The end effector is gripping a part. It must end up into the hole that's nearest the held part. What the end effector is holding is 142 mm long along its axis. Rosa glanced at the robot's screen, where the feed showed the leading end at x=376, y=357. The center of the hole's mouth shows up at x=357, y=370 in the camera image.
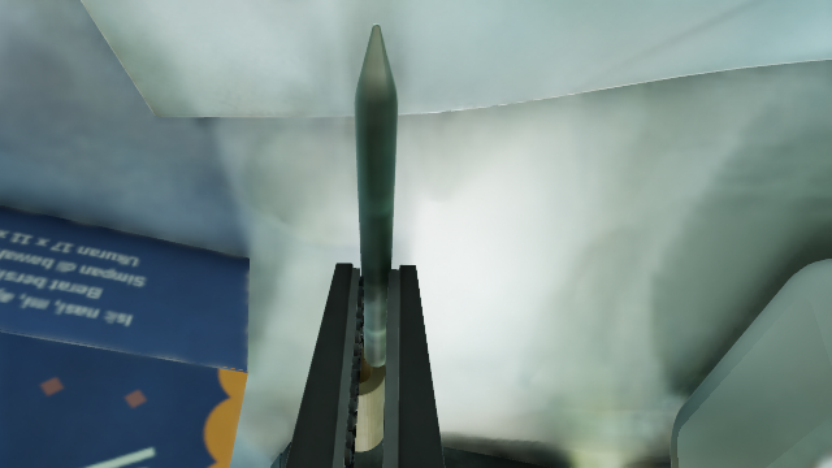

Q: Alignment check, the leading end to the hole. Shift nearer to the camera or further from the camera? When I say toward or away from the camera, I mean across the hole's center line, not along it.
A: nearer
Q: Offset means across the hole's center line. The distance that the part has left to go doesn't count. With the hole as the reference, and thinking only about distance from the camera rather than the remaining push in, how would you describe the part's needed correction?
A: Closer to the camera
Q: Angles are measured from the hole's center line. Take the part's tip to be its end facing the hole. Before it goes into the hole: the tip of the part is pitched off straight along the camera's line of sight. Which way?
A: Away from the lens
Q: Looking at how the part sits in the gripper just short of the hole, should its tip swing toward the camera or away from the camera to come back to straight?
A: Its tip should swing 9° toward the camera.
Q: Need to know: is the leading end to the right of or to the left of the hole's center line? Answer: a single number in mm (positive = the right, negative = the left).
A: 6.7
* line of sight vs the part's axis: 22 degrees
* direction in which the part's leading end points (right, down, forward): [-0.06, 0.55, 0.84]
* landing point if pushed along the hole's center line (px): x=376, y=358
